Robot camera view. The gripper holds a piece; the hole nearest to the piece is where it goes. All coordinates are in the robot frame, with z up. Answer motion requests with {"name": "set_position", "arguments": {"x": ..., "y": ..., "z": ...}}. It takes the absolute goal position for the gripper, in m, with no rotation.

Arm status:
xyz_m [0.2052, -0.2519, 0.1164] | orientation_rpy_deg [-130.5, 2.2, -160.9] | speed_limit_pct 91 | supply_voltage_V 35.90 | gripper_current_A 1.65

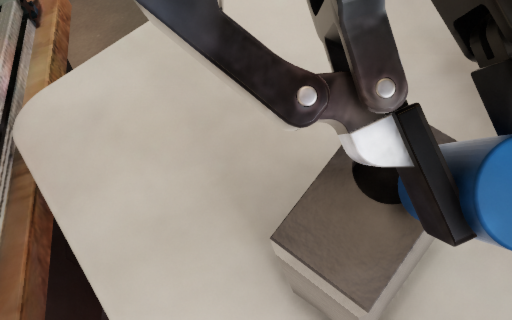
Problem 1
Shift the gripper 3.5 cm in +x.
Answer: {"name": "set_position", "arguments": {"x": 0.2402, "y": -0.2519, "z": 0.1164}}
